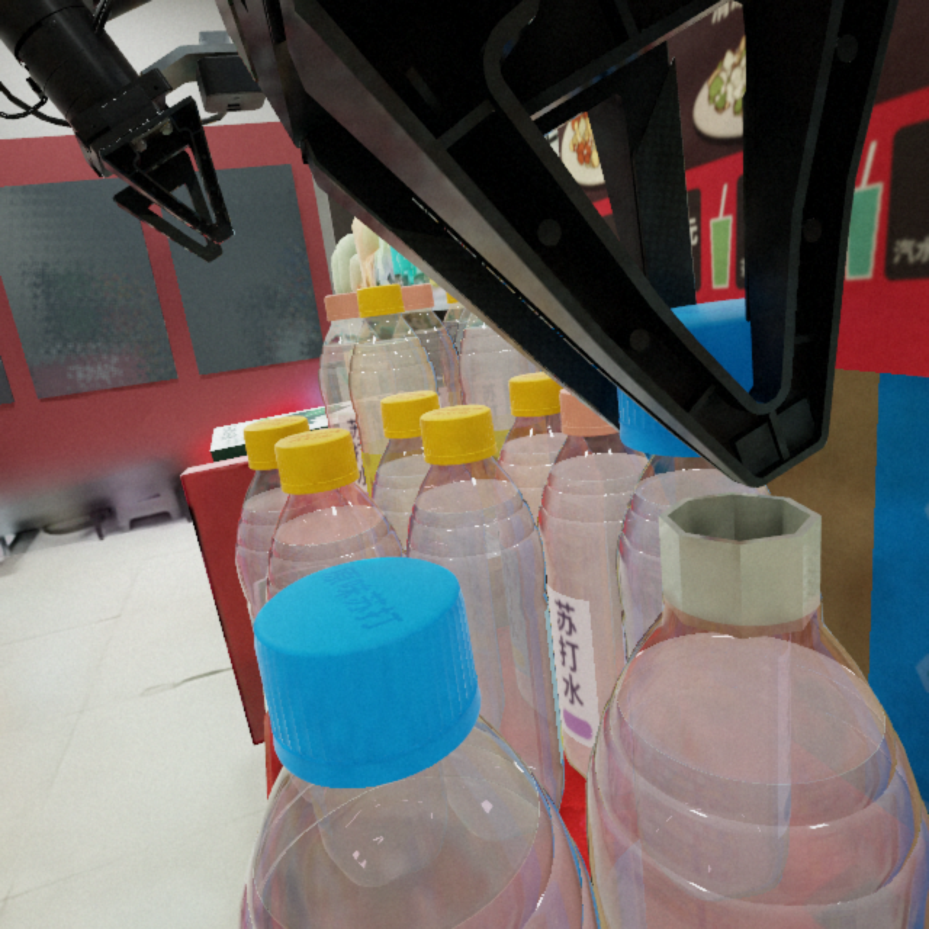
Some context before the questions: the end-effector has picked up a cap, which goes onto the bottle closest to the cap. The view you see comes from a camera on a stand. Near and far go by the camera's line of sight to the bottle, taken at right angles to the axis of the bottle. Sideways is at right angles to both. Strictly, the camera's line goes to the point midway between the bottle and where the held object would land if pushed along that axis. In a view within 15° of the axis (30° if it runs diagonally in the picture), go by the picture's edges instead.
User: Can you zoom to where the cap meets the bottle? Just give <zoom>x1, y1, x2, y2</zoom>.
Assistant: <zoom>510, 240, 860, 590</zoom>
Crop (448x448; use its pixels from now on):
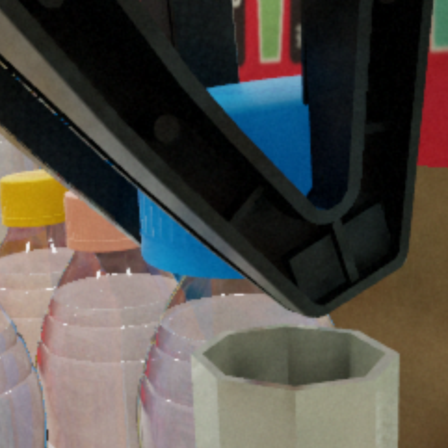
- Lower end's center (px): (263, 241)
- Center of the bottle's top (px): (290, 353)
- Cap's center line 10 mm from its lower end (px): (258, 166)
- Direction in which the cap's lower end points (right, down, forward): [0.17, 0.95, 0.28]
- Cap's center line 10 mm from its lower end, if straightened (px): (261, 165)
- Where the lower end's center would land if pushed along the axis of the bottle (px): (266, 352)

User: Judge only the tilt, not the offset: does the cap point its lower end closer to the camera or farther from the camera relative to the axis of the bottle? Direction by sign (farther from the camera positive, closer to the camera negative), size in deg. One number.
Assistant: 2

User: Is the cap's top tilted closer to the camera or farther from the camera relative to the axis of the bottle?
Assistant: Closer

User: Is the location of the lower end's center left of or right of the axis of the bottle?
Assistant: Left
